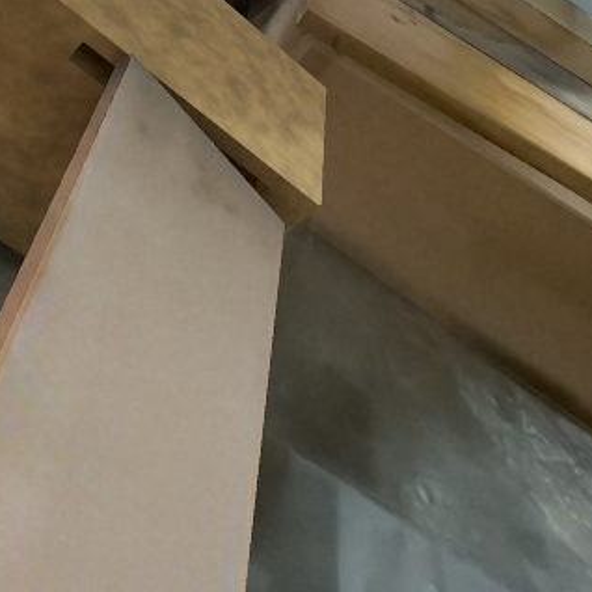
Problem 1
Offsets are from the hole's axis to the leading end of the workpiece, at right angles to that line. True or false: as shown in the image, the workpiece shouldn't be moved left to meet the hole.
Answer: False
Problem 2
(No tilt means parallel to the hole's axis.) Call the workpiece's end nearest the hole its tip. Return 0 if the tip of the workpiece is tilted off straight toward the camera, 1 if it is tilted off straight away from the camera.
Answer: 1
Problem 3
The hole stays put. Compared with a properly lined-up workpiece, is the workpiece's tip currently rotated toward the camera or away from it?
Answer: The tip is rotated 3° away from the camera.
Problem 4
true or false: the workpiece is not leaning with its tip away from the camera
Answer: false
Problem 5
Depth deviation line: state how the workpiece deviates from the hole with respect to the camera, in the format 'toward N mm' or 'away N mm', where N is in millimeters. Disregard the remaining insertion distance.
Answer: away 2 mm
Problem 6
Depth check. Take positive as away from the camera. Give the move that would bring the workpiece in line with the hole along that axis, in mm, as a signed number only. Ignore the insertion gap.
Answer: -2
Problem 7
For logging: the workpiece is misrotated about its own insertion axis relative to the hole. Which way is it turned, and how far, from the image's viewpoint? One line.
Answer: clockwise 9 degrees
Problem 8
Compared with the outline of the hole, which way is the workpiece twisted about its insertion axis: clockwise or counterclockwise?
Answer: It's twisted clockwise.
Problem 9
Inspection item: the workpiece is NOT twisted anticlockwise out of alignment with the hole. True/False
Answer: True
